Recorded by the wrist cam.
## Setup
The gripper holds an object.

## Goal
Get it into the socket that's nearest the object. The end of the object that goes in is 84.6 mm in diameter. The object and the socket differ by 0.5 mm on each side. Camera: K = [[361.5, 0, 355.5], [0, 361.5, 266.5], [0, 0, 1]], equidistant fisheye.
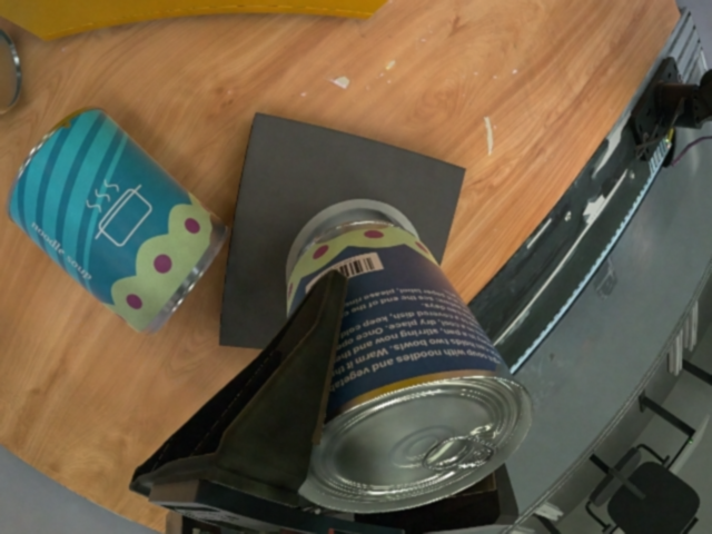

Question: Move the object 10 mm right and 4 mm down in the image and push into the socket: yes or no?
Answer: No. Tilt the object's tail end 9° right and 11° up in the image, pivoting on its leading end. Then make that move, and slide it straight in.
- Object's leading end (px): [363, 288]
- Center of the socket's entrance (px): [358, 272]
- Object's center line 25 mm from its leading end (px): [371, 314]
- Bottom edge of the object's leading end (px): [360, 344]
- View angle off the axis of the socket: 27°
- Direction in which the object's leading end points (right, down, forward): [-0.16, -0.49, 0.86]
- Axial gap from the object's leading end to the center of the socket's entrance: 37 mm
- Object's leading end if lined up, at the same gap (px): [379, 292]
